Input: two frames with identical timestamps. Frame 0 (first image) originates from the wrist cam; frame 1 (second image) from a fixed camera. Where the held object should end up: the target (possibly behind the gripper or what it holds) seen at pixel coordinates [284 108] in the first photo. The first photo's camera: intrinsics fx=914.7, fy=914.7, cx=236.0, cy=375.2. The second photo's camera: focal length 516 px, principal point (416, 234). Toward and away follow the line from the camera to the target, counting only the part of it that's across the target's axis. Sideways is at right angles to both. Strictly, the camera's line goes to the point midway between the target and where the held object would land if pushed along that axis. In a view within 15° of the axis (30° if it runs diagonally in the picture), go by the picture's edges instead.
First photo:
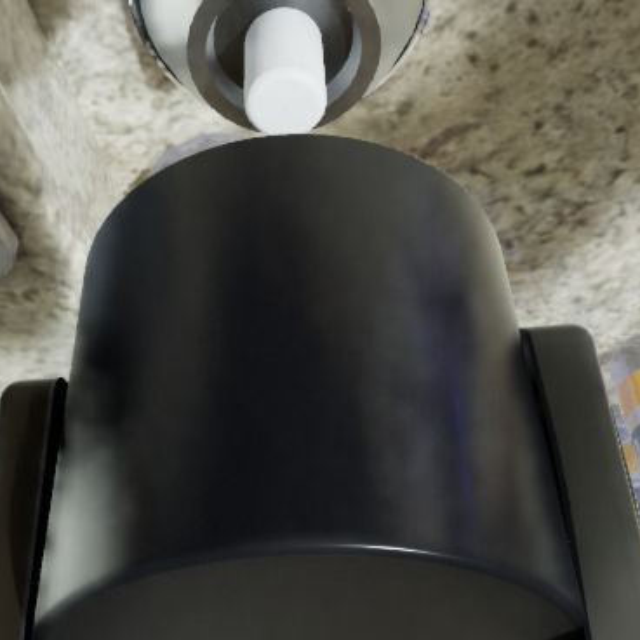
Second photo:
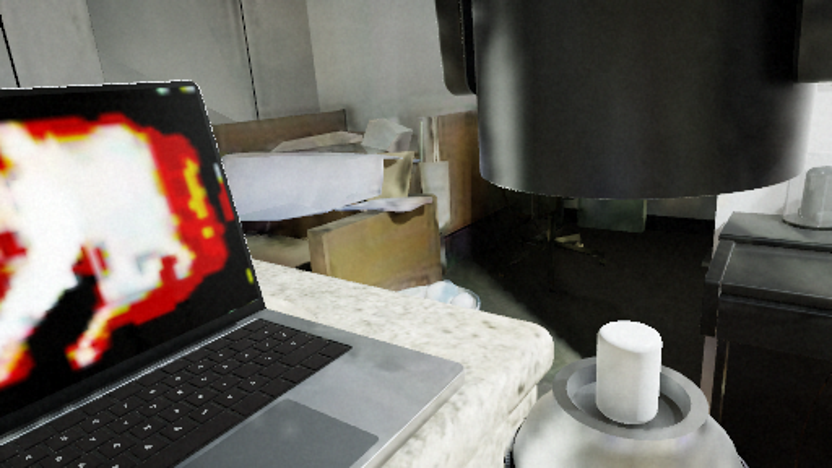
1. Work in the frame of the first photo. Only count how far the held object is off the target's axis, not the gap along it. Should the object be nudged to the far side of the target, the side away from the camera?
No

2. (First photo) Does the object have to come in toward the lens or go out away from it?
in
